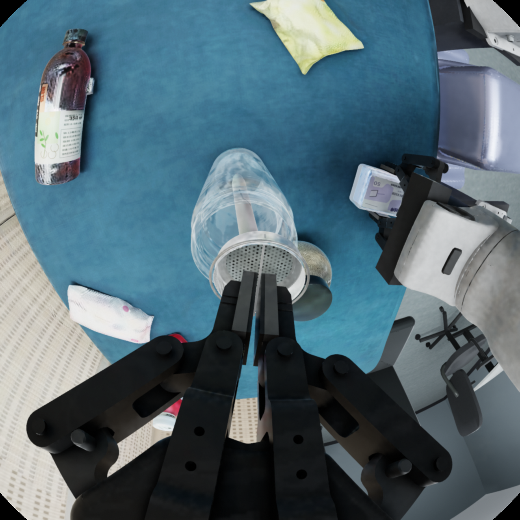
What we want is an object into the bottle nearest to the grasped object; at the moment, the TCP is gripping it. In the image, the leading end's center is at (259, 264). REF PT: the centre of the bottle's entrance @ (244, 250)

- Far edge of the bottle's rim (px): (250, 287)
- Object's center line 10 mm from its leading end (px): (259, 277)
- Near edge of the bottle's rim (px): (237, 203)
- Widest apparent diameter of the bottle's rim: 98 px
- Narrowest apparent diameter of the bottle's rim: 83 px
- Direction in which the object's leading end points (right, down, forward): [-0.01, -0.63, 0.77]
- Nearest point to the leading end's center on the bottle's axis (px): (245, 255)
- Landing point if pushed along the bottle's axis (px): (258, 259)
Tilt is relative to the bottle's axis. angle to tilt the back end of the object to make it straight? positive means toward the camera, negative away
+5°
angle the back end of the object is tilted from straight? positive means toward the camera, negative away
-5°
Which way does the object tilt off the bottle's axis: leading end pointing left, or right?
Right
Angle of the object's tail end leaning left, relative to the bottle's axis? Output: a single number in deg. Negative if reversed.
6
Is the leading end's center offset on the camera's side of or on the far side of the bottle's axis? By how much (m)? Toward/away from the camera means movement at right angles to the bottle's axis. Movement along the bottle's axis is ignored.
0.007 m to the far side
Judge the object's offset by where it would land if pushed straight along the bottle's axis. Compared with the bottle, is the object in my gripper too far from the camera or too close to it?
It's too far from the camera.
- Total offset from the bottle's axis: 0.010 m
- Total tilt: 8 degrees
